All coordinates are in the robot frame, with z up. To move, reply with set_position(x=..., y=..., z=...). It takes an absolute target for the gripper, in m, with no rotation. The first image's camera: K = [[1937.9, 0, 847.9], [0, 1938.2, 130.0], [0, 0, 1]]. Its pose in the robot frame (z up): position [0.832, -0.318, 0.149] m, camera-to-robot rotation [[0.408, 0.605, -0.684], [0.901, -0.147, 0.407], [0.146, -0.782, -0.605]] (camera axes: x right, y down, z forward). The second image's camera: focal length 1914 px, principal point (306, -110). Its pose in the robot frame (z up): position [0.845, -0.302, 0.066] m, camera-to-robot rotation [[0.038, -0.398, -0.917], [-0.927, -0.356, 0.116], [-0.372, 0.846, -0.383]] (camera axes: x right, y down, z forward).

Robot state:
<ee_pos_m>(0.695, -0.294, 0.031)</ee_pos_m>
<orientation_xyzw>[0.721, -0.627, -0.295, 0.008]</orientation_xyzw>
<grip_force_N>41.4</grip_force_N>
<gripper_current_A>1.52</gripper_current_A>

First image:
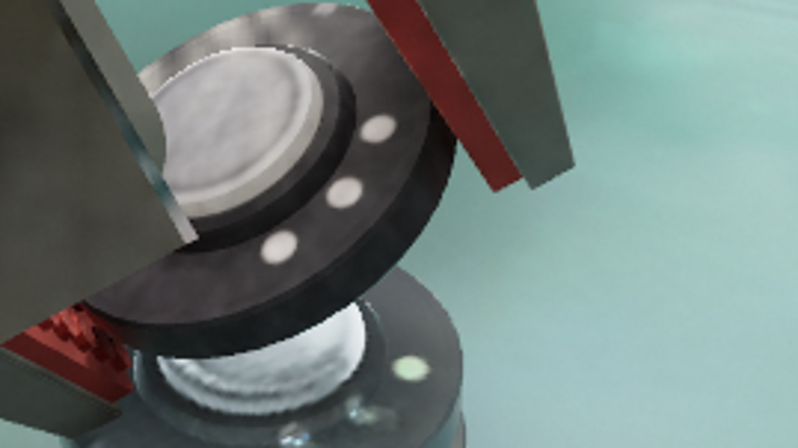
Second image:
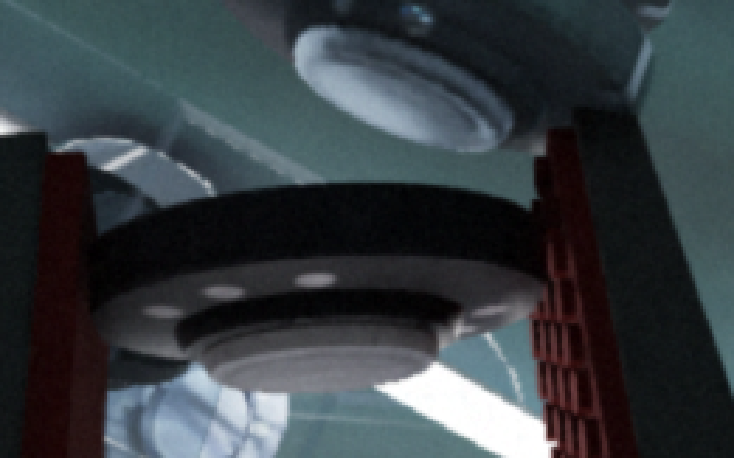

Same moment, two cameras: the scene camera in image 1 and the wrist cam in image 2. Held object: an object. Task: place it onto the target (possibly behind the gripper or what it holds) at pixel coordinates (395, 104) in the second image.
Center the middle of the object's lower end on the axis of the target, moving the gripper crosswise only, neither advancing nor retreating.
set_position(x=0.700, y=-0.296, z=0.031)

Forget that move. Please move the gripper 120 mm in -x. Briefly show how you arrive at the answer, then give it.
Now at (0.695, -0.294, 0.031)
Move by (-0.120, 0.000, 0.000)
x: 0.695 - 0.120 = 0.575
y: -0.294 + 0.000 = -0.294
z: 0.031 + 0.000 = 0.031
Final answer: set_position(x=0.575, y=-0.294, z=0.031)
